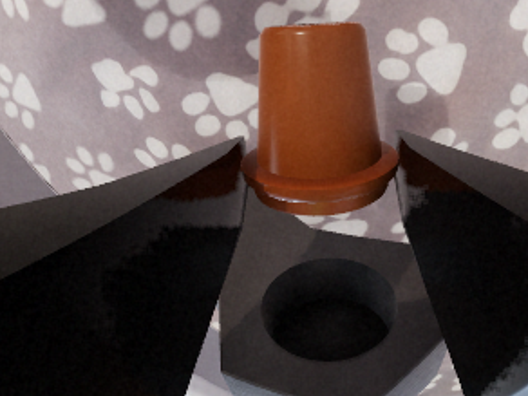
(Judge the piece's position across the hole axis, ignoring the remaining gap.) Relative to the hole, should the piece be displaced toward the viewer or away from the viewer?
Toward the viewer
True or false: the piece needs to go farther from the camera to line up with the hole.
False
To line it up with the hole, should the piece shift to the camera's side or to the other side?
the camera's side
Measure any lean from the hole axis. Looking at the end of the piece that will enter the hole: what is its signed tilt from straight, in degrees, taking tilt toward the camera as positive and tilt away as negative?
14°
